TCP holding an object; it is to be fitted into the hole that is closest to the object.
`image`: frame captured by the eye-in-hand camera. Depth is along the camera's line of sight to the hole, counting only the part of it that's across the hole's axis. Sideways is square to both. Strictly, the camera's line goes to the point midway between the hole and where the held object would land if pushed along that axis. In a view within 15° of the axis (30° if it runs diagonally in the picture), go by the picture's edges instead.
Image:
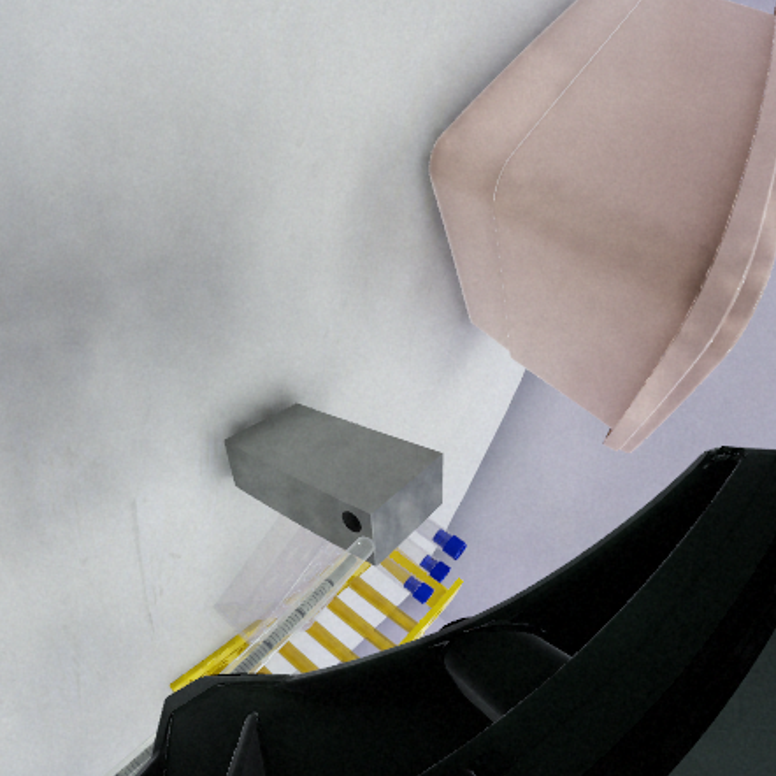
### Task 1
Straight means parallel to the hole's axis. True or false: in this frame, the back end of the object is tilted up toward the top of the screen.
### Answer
False
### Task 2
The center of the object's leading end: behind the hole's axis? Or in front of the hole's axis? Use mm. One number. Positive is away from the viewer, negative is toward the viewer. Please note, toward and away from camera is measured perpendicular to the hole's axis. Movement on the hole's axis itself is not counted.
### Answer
-7.4
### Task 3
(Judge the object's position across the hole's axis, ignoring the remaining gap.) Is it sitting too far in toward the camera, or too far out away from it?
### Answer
Too far in toward the camera
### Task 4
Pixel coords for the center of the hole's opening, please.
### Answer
(351,522)
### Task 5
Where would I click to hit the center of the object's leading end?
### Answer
(368,541)
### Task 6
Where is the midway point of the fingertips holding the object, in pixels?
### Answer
(220,681)
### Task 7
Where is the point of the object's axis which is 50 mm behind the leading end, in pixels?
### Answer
(253,658)
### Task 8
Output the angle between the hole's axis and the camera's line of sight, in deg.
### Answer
58°
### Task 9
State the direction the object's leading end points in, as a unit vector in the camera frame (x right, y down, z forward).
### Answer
[0.54, -0.39, 0.75]
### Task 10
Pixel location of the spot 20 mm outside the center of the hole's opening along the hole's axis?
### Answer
(307,556)
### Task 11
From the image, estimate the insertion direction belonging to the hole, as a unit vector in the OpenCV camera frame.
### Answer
[0.60, -0.35, 0.72]
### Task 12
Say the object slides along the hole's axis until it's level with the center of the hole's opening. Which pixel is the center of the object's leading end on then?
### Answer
(378,533)
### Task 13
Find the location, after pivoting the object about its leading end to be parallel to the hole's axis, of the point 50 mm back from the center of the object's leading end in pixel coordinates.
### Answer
(241,646)
